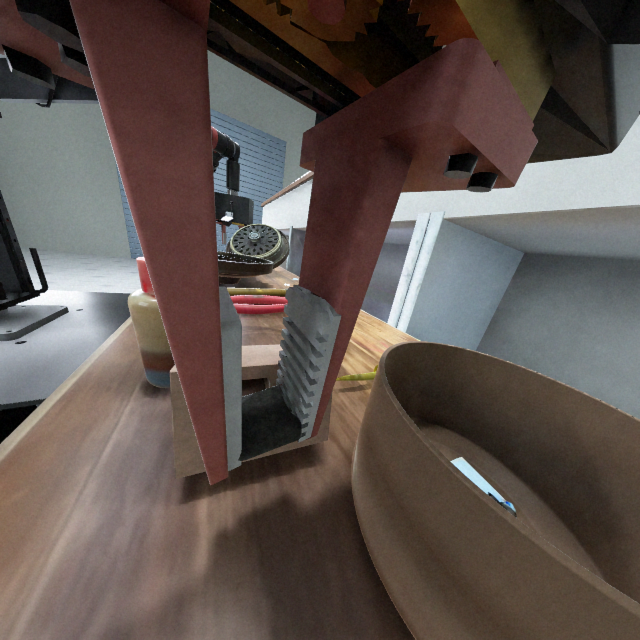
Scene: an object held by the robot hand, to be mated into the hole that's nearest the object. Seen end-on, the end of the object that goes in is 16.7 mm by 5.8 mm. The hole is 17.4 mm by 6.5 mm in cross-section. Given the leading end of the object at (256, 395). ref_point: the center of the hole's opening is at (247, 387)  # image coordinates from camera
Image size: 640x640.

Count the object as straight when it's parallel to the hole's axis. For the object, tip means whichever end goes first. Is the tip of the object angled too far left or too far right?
Too far left
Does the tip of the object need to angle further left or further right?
Further right
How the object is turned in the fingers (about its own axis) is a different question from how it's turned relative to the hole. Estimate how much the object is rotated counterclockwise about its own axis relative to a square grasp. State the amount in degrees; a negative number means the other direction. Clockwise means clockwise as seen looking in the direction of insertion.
+1
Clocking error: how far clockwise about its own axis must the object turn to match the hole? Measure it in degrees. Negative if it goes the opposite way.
+4
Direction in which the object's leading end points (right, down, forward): [-0.46, -0.26, 0.85]
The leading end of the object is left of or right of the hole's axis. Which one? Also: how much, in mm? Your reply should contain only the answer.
2.7 mm right
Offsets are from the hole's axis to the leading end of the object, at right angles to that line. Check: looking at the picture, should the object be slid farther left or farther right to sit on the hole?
Farther left
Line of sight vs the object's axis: 37°
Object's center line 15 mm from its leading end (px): (266, 427)
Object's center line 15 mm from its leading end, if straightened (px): (260, 424)
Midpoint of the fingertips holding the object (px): (262, 424)
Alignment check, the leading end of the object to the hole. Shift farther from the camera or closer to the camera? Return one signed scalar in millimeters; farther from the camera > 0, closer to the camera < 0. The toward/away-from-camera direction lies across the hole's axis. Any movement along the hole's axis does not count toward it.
+2.2
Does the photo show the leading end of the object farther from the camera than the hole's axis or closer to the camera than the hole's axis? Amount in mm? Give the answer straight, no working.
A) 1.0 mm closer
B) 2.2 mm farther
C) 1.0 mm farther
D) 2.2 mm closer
D
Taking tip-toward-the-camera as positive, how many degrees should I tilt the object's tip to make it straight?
-6 degrees
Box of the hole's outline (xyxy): [222, 377, 270, 397]
